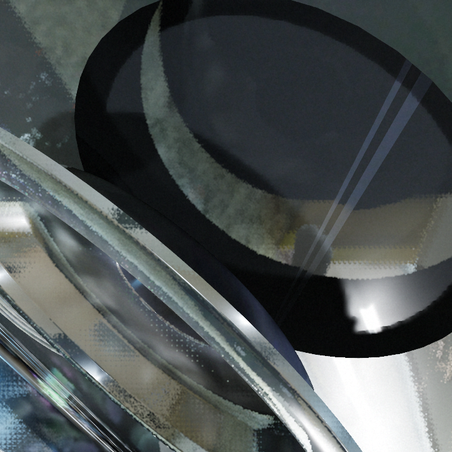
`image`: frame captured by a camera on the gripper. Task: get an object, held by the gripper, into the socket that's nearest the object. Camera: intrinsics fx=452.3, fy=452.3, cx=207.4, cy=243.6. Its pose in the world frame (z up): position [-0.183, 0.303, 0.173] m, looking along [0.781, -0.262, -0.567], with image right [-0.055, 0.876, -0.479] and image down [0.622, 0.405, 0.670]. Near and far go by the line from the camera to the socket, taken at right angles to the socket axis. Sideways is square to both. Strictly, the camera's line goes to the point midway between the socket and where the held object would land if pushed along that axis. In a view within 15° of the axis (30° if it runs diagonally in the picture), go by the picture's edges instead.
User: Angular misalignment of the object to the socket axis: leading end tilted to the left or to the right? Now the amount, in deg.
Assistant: right, 6°
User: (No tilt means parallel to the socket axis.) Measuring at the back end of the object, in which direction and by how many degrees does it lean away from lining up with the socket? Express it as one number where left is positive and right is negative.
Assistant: +6°
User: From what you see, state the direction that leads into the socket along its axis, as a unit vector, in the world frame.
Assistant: [0.00, 0.00, -1.00]
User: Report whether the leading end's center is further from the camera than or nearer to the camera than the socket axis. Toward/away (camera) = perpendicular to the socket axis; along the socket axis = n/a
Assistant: further
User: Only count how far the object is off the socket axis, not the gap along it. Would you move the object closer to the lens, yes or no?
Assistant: Yes
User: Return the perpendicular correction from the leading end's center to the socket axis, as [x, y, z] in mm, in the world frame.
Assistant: [-5.3, 11.0, 0.0]
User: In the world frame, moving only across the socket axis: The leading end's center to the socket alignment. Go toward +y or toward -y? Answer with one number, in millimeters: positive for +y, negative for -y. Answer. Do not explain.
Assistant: 11
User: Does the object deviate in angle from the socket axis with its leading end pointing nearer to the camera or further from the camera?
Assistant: nearer
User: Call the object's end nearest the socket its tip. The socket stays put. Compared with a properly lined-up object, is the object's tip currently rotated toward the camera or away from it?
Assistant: The tip is rotated 7° toward the camera.
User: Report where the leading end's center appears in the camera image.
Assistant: (176, 288)
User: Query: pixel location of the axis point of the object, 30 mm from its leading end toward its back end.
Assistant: (121, 351)
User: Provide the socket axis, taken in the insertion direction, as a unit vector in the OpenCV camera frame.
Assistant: [0.48, -0.67, 0.57]
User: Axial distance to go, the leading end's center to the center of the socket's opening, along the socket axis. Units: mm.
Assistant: 39 mm
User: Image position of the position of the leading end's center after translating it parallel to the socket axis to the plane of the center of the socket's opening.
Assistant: (225, 220)
